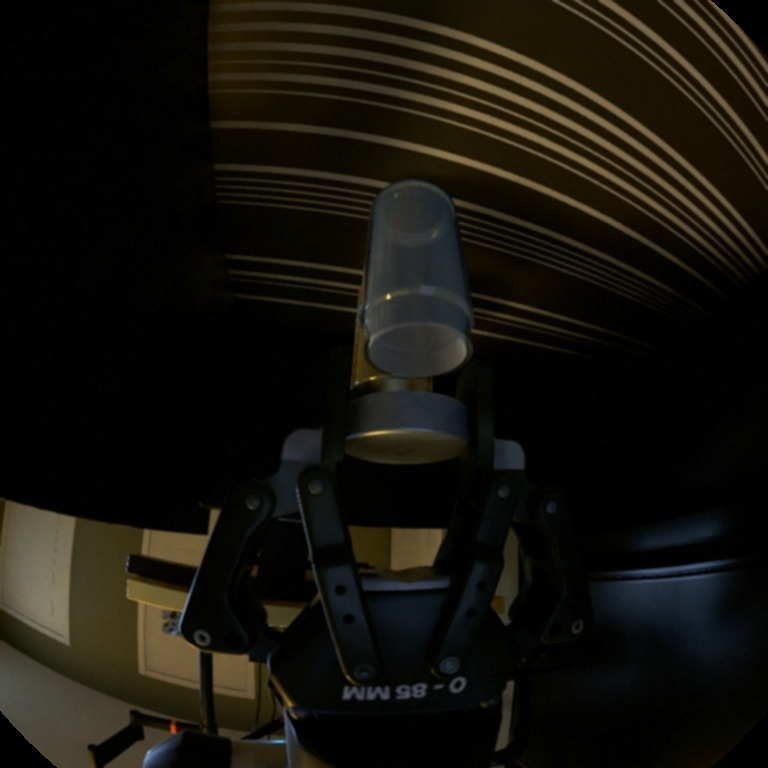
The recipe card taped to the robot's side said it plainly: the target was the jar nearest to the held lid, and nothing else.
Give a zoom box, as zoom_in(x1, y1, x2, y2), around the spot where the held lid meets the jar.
zoom_in(260, 250, 540, 530)
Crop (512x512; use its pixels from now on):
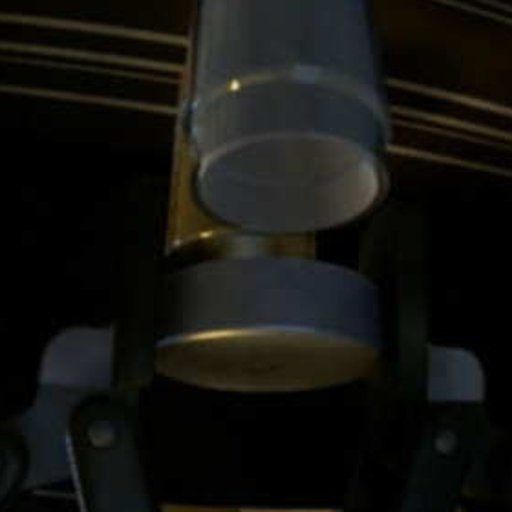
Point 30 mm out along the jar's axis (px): (289,279)
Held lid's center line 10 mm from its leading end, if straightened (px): (264,352)
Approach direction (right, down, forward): [0.03, -0.90, 0.44]
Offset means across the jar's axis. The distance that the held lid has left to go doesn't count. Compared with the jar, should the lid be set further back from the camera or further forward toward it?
Further forward
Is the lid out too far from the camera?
Yes
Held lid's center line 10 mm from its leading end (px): (264,352)
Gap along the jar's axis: 30.9 mm
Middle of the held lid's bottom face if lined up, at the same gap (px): (289,284)
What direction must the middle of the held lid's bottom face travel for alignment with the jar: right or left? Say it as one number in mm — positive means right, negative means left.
4.6
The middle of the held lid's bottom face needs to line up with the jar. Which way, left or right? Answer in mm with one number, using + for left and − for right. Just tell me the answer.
-4.6
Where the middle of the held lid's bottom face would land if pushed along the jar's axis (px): (265,168)
